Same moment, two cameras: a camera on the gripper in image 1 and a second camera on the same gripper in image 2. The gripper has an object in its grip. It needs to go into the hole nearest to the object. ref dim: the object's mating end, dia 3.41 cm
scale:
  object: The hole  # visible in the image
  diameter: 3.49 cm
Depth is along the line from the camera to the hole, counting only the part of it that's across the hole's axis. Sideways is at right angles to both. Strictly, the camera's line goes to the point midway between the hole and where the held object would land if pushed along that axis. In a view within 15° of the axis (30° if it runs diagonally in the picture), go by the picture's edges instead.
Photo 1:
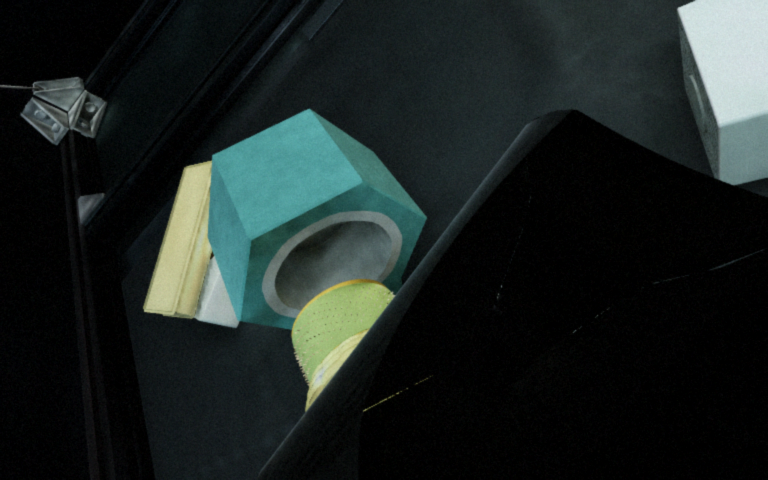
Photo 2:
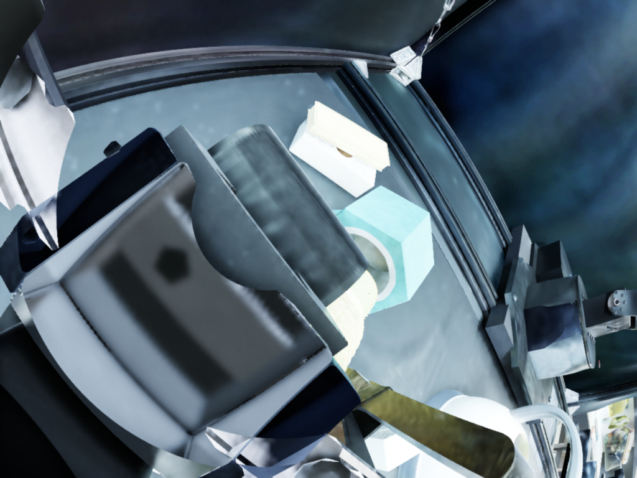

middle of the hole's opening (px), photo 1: [336, 268]
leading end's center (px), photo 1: [343, 318]
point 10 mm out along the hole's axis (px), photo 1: [351, 294]
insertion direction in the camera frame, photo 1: [-0.46, -0.66, 0.59]
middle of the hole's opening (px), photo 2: [356, 266]
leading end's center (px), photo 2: [349, 285]
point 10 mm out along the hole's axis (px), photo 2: [345, 277]
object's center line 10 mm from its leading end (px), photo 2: [337, 299]
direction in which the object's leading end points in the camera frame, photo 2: [0.54, -0.42, 0.73]
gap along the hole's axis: 22 mm
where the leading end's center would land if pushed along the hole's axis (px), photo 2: [375, 260]
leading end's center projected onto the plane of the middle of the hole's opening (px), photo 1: [308, 254]

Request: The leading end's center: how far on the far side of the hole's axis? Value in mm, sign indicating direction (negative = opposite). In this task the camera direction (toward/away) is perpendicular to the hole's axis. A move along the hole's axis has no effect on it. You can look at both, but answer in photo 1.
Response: -11

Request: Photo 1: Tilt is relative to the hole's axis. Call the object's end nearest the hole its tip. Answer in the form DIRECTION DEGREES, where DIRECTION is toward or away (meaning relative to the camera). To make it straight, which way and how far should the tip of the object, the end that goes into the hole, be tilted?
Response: toward 5

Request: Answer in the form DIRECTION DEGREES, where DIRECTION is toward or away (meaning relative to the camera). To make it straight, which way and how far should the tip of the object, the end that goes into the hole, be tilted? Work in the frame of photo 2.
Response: toward 4
